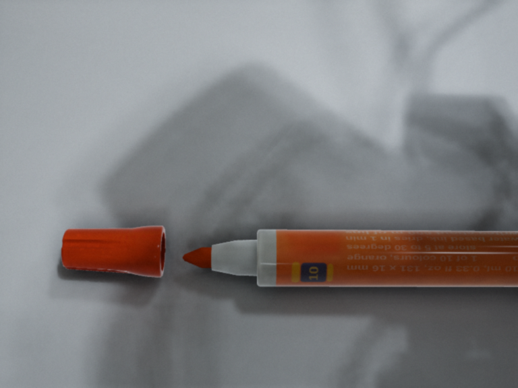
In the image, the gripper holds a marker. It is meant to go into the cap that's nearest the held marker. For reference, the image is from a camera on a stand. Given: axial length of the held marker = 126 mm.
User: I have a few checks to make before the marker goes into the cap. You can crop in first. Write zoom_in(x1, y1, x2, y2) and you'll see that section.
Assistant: zoom_in(130, 170, 280, 320)
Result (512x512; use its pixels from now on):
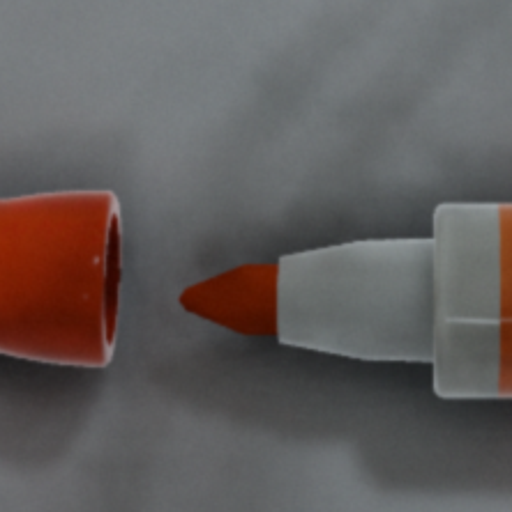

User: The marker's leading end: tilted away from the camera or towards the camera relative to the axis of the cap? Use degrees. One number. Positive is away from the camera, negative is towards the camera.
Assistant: 1

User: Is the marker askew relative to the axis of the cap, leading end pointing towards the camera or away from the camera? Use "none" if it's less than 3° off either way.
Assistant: none

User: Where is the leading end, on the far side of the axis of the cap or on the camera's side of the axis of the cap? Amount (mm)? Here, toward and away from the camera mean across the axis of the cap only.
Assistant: Far side, 1 mm

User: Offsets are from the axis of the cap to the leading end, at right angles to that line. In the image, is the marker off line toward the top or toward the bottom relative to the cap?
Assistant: Toward the bottom

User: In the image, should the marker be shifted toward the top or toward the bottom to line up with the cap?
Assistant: Toward the top

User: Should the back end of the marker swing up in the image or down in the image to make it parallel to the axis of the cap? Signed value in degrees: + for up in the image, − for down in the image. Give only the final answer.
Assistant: -1

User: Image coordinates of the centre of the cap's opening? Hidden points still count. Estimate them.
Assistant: (111, 279)

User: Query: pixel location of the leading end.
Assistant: (177, 299)

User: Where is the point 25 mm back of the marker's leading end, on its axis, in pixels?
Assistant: (474, 300)

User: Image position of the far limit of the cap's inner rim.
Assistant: (118, 279)

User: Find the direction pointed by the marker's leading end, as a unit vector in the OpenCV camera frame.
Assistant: [-1.00, 0.00, 0.00]

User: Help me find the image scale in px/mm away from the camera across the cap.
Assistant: 1.2

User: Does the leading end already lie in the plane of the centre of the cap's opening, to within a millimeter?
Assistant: No

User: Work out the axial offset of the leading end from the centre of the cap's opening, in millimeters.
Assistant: 6 mm

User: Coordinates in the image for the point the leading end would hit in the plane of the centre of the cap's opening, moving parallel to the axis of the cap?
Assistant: (112, 297)
